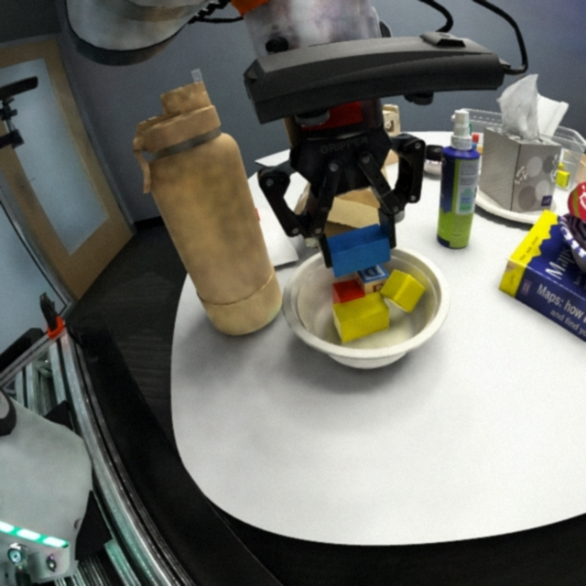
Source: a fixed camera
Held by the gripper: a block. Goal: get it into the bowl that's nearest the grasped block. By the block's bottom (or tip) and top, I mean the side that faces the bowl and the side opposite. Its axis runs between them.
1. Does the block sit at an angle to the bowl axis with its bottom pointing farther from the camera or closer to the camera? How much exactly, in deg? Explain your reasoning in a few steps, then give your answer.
If it were straight, the block would be seen about 54° from end-on
It's seen about 51° from end-on
Its top leans 54 - 51 = 3° closer to the camera, so its bottom points farther from the camera
Final answer: farther, 3 degrees

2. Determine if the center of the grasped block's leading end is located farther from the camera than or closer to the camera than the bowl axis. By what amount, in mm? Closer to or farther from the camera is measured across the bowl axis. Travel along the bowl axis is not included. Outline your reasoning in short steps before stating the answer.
Bottom at (358, 261), bowl at (365, 287)
Gap along the axis ≈ 3.1 mm
Pushed straight in, it lands at (358, 263)
Its miss has a component of 24.0 px farther from the camera
Scale that way ≈ 0.66 px/mm
Offset = 24.0 / 0.66 = 36.4 mm
Final answer: farther, 36.4 mm
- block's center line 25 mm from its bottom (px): (356, 241)
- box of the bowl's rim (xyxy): [290, 245, 440, 348]
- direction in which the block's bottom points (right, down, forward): [0.23, 0.70, 0.68]
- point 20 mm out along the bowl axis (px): (365, 270)
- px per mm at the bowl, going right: 1.1
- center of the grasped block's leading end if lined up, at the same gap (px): (365, 284)
